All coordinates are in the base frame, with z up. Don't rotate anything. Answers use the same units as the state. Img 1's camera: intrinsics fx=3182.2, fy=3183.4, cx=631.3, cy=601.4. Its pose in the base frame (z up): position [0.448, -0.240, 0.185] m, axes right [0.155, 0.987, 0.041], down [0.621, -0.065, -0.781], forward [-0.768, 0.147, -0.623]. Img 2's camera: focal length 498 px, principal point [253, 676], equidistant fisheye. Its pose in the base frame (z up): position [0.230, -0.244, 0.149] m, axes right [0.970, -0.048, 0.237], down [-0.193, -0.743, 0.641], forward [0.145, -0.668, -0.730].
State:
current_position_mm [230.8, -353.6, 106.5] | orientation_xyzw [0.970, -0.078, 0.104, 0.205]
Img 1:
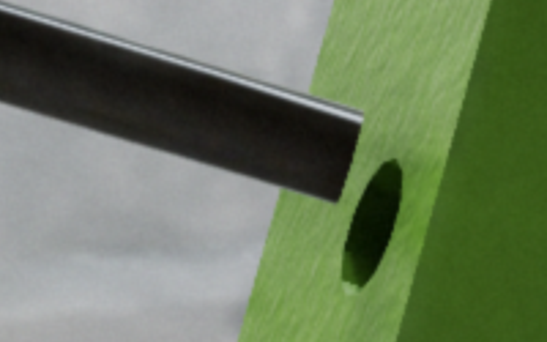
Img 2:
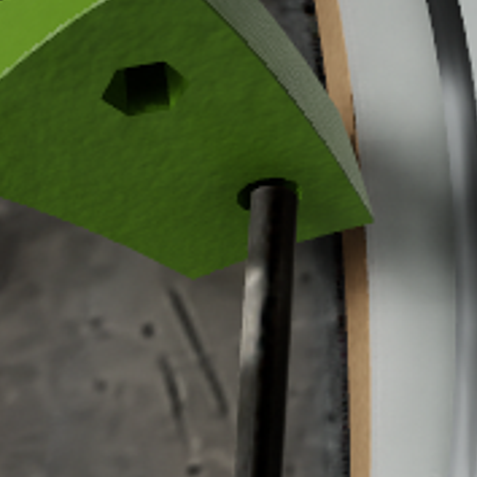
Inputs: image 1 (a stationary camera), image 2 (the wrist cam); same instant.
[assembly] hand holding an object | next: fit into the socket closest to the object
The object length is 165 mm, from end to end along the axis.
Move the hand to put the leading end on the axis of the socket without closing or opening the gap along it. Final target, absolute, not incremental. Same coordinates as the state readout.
[231.5, -355.4, 102.7]
